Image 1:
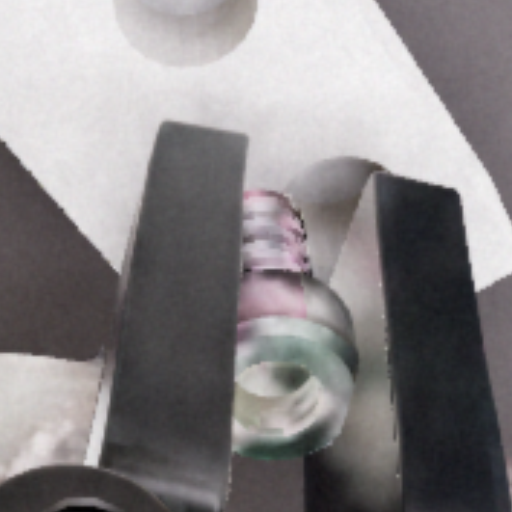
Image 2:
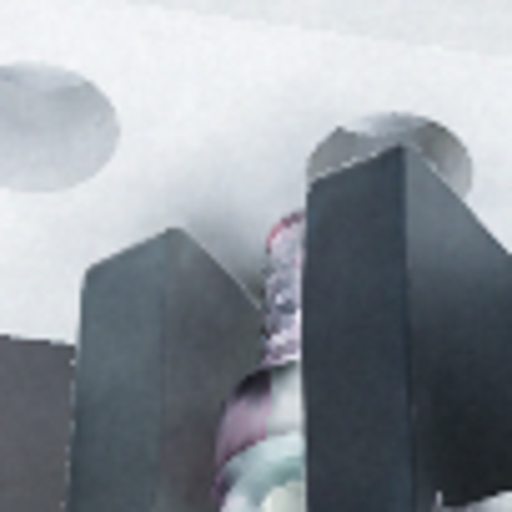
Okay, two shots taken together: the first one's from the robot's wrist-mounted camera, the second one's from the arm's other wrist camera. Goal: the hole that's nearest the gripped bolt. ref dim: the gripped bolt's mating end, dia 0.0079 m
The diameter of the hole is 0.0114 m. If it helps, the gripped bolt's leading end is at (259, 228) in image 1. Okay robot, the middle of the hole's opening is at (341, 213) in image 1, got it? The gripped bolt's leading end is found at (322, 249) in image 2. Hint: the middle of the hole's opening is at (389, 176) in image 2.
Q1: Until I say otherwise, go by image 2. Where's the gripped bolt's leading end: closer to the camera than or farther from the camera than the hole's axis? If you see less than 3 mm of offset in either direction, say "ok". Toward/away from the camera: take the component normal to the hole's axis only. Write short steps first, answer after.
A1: Image 2: leading end at (322, 249), hole at (389, 176)
Image 1: leading end at (259, 228), hole at (341, 213)
Let g be the gap along the axis, d the offset away from image 2's camera, and s the offset to the right in image 2
s ≈ -4.9 mm
In image 2 it looks 4.6 mm out along the axis: 0.68 g + 0.73 d + 0.02 s = 4.6
In image 1 it looks -7.2 mm across the axis (right is positive): -0.83 d + 0.55 s = -7.2
Solving: g = 1.1 mm, d = 5.4 mm
Answer: Farther

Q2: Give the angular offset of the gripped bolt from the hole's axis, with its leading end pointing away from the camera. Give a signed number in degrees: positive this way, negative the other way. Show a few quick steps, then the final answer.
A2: If it were straight, the gripped bolt would be seen about 44° from end-on
It's seen about 43° from end-on
Its back end leans 44 - 43 = 1° closer to the camera, so its leading end points farther from the camera
Answer: 1
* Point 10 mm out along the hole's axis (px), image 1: (357, 279)
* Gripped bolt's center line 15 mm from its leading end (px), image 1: (269, 328)
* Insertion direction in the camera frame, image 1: [-0.02, -0.52, 0.85]
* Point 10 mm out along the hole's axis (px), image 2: (397, 282)
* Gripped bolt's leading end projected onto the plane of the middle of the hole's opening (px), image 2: (321, 239)
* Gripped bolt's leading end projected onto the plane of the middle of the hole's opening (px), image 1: (258, 222)

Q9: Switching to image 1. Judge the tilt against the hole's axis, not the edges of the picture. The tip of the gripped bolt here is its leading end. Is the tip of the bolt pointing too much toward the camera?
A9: No

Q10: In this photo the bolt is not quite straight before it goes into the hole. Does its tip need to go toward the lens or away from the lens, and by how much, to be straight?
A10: Toward the lens, 3°
